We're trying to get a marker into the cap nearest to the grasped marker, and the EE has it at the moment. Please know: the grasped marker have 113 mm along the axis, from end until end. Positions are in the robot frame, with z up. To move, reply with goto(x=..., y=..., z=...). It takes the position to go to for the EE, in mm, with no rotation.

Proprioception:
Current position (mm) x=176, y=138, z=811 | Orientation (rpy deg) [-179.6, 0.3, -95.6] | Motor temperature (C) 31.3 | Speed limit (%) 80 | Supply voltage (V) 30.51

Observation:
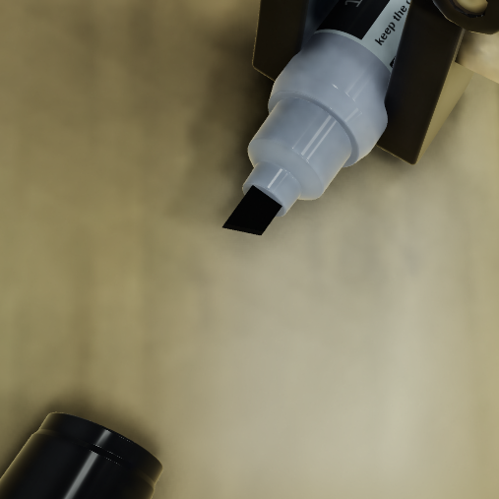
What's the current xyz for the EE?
x=176, y=138, z=811
